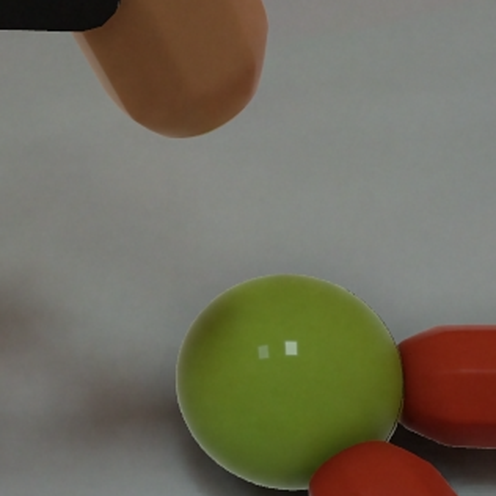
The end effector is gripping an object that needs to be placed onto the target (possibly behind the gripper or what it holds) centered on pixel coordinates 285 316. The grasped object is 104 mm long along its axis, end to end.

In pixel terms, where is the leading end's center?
[273, 245]
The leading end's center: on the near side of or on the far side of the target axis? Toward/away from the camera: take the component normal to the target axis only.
Far side
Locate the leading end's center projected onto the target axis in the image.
[286, 268]
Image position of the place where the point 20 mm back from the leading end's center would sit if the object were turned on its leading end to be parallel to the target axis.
[273, 131]
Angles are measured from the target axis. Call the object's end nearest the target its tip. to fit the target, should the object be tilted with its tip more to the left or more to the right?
left
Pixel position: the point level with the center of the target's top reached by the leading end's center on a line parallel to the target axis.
[273, 294]
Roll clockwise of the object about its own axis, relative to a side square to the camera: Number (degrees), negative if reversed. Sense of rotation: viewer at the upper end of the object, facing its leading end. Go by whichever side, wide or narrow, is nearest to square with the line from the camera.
-15.3
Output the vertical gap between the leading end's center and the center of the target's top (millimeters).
11
